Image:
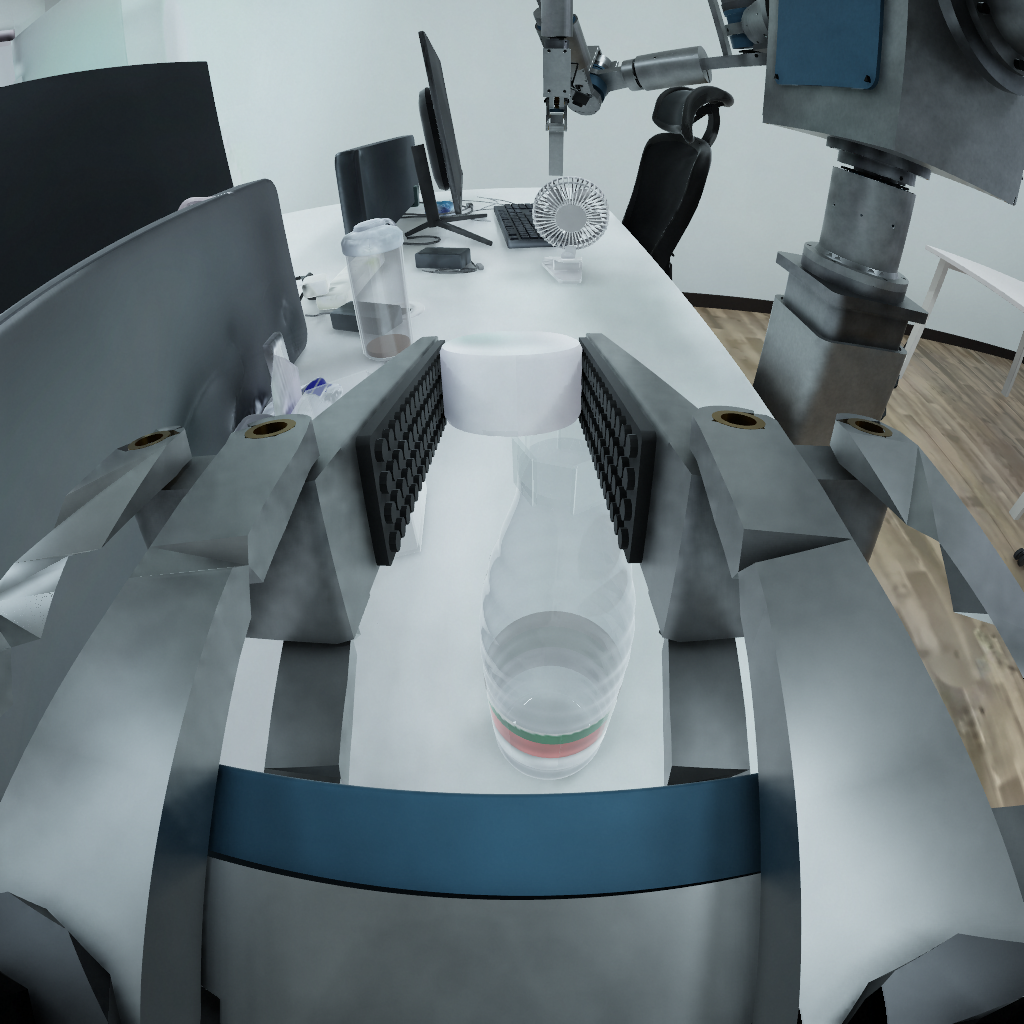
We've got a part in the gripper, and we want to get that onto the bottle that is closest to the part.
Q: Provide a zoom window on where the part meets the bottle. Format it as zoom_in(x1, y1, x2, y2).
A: zoom_in(390, 230, 760, 600)
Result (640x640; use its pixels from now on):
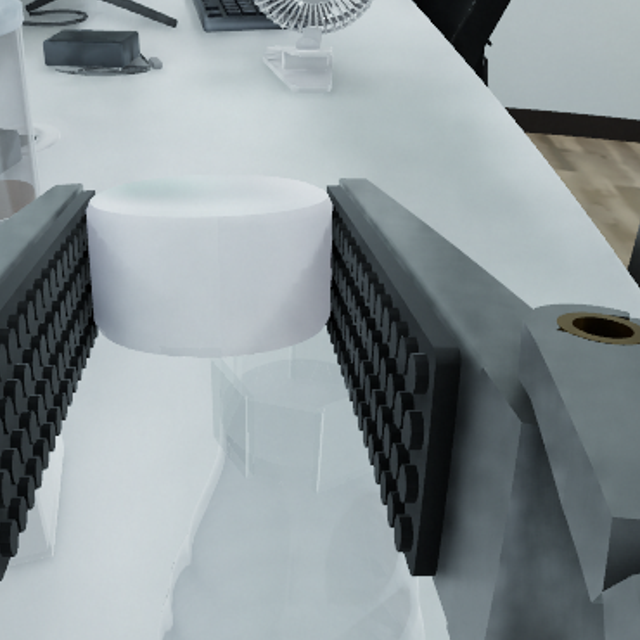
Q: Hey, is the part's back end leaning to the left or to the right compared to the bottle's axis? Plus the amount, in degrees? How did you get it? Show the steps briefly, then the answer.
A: Bottom at (212, 322)
10 mm back along its center line: (210, 254)
If it were straight, that would be at (210, 261)
The difference has a component of 0.9 px to the left
At about 7.33 px/mm, that's 0.9 / 7.33 = 0.1 mm
Its back end leans asin(0.1 / 10) = 1° that way, so its bottom points to the right
Answer: Left, 1 deg
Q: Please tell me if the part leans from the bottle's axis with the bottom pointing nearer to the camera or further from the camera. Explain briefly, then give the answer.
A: Bottom at (212, 322)
10 mm back along its center line: (210, 254)
If it were straight, that would be at (210, 261)
The difference has a component of 10.0 px further from the camera
At about 3.62 px/mm, that's 10.0 / 3.62 = 2.8 mm
Its back end leans asin(2.8 / 10) = 16° that way, so its bottom points nearer to the camera
Answer: Nearer
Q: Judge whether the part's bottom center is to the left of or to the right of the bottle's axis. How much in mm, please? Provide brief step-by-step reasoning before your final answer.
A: Bottom at (212, 322), bottle at (305, 352)
Gap along the axis ≈ 5.8 mm
Pushed straight on, it lands at (213, 355)
Its miss has a component of 92.6 px to the left
Scale that way ≈ 6.86 px/mm
Offset = 92.6 / 6.86 = 13.5 mm
Answer: Left, 13.5 mm
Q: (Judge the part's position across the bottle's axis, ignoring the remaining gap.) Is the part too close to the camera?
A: Yes.
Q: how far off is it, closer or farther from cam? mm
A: closer, 1.0 mm
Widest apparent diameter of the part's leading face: 232 px
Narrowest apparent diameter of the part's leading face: 72 px
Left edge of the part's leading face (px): (97, 324)
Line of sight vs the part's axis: 72 deg
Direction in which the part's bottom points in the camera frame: [0.02, 0.88, 0.48]
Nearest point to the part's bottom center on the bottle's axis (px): (307, 319)
